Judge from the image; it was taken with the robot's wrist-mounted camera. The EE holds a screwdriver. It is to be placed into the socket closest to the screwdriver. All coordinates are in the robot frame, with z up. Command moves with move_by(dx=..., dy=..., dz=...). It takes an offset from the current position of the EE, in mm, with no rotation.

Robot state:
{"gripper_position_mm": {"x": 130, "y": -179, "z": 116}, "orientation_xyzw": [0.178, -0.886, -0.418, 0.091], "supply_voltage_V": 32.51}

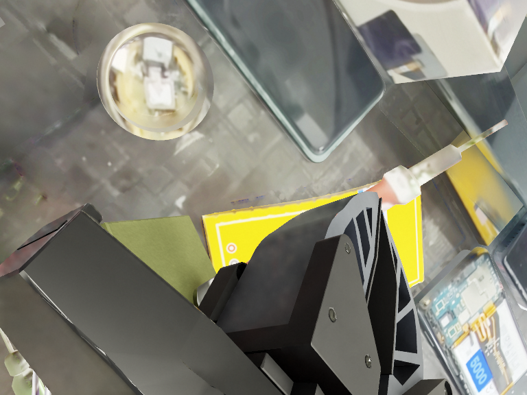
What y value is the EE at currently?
-179
